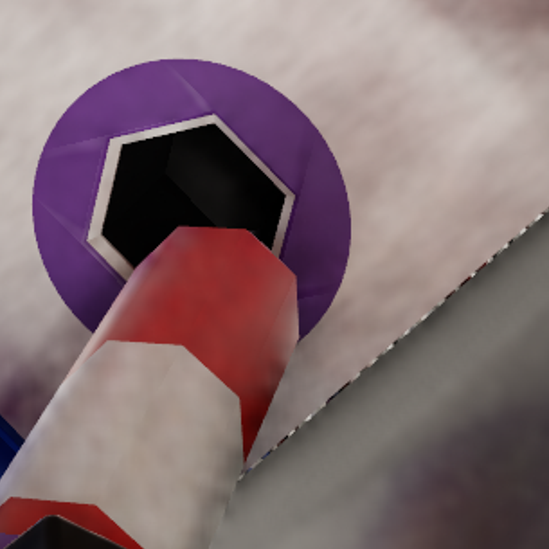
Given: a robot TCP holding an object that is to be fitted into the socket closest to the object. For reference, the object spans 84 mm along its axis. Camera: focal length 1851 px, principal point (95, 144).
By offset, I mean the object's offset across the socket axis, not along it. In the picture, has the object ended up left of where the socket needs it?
No
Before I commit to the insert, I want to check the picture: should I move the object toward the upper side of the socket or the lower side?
Move it toward the upper side in the picture.
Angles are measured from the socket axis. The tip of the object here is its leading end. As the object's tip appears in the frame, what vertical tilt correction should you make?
Tip tilted down
